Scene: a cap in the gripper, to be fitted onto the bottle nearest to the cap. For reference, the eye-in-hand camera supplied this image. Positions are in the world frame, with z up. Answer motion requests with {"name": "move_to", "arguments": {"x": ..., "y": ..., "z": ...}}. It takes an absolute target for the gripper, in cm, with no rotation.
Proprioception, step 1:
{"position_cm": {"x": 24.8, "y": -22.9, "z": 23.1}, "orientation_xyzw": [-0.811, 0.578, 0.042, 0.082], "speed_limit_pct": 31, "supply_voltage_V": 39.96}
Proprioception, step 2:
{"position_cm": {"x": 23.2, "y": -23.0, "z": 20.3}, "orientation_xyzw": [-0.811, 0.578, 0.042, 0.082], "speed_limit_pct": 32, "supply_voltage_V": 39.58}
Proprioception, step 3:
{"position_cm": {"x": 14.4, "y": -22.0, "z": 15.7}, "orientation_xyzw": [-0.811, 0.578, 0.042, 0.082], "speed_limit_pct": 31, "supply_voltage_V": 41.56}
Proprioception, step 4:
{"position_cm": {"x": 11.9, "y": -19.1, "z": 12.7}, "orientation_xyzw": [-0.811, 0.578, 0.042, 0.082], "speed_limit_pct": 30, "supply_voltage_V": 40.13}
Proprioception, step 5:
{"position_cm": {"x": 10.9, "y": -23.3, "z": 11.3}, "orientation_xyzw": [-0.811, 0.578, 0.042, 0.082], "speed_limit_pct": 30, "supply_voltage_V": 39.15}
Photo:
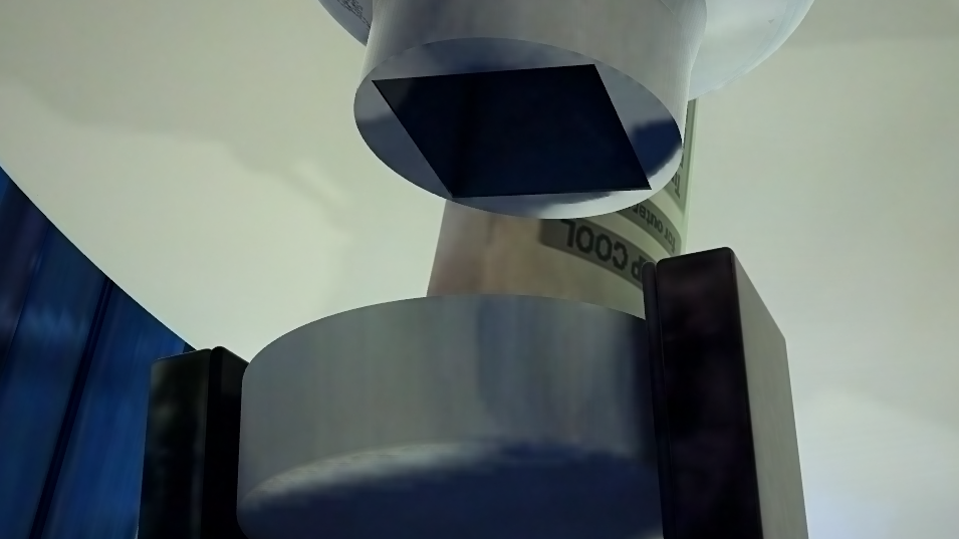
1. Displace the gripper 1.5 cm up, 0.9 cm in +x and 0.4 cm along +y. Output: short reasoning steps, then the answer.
Now at {"x": 10.9, "y": -23.3, "z": 11.3}
Move by {"x": 0.9, "y": 0.4, "z": 1.5}
x: 10.9 + 0.9 = 11.8
y: -23.3 + 0.4 = -22.9
z: 11.3 + 1.5 = 12.8
Answer: {"name": "move_to", "arguments": {"x": 11.8, "y": -22.9, "z": 12.8}}
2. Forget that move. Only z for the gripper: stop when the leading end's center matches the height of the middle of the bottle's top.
{"name": "move_to", "arguments": {"x": 10.9, "y": -23.3, "z": 8.8}}
